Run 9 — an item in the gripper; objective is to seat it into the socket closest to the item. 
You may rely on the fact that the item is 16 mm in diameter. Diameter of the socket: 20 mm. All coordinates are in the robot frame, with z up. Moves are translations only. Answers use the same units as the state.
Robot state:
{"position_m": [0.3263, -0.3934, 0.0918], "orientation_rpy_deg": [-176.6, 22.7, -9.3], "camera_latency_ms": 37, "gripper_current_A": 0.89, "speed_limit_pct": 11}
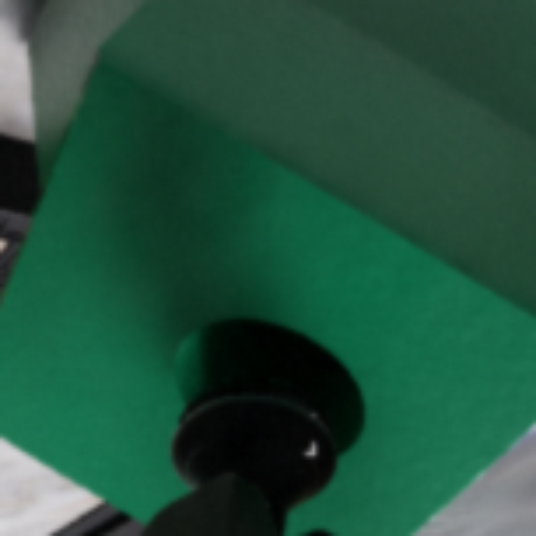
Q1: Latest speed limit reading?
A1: 11%
